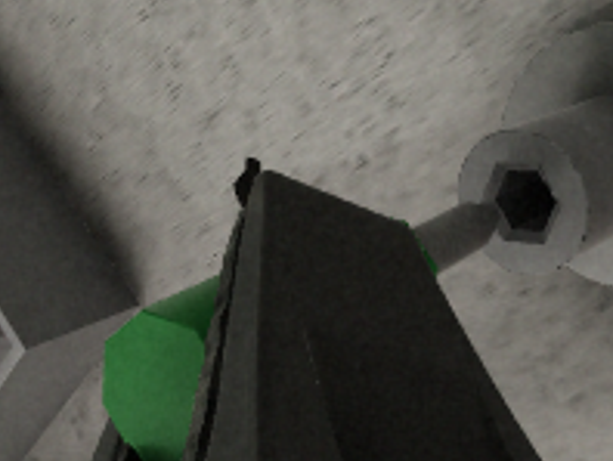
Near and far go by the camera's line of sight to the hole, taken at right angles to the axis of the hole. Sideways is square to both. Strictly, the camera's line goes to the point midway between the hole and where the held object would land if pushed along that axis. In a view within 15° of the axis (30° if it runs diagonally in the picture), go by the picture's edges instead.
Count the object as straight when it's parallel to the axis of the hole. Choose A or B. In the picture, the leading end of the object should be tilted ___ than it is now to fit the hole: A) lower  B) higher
A

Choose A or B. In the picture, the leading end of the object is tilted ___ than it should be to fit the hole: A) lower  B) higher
B

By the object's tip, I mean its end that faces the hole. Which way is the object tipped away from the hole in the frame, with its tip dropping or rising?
rising

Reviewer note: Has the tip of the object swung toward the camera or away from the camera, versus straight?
The tip has swung 4° away from the camera.

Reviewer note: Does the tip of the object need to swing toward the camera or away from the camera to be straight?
The tip needs to swing 4° toward the camera.

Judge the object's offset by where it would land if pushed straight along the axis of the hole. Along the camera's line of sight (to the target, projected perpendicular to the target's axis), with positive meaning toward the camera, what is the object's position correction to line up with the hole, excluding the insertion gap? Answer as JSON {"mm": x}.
{"mm": 4}

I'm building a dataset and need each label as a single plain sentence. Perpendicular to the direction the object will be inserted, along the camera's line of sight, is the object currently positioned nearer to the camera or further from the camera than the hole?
It is positioned further from the camera.

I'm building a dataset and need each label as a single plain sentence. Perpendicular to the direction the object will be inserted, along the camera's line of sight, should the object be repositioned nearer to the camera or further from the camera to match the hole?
It should be repositioned nearer to the camera.
